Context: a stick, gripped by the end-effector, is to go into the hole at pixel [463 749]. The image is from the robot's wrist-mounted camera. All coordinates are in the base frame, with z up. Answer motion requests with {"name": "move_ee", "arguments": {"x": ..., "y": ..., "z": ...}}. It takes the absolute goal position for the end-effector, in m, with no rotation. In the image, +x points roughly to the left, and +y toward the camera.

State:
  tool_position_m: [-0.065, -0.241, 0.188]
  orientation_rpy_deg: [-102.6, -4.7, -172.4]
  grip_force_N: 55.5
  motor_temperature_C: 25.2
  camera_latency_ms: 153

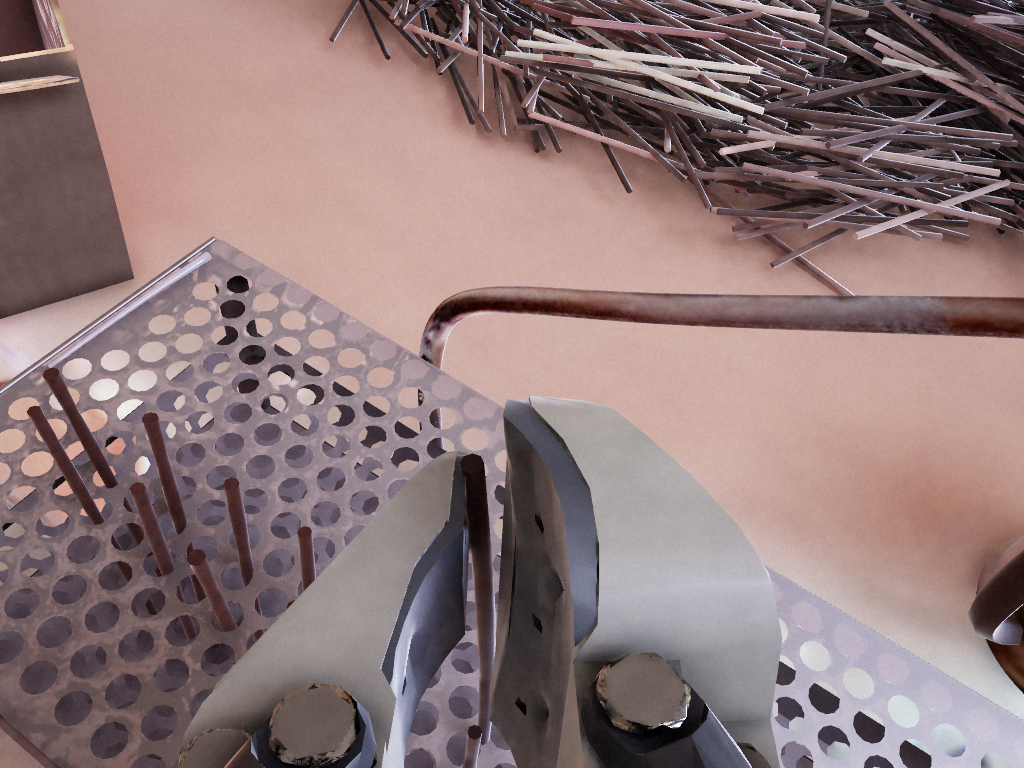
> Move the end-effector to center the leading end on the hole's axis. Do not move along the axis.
{"name": "move_ee", "arguments": {"x": -0.061, "y": -0.238, "z": 0.188}}
